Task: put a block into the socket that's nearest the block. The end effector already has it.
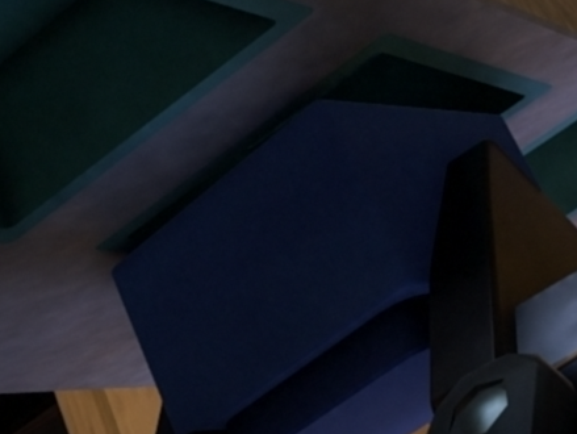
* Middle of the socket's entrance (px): (335, 163)
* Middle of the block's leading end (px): (309, 189)
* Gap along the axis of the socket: 1.4 mm
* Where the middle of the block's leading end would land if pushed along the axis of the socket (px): (303, 177)
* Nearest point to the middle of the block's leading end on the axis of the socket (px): (341, 175)

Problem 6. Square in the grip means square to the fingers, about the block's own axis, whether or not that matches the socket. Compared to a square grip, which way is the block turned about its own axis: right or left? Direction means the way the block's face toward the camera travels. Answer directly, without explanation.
Left

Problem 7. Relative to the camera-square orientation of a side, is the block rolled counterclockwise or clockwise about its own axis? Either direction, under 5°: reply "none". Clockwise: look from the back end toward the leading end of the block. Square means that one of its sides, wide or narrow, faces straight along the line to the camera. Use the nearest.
Counterclockwise

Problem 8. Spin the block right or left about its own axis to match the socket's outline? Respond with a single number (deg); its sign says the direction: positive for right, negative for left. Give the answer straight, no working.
8

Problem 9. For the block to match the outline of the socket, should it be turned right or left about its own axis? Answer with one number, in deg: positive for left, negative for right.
-8
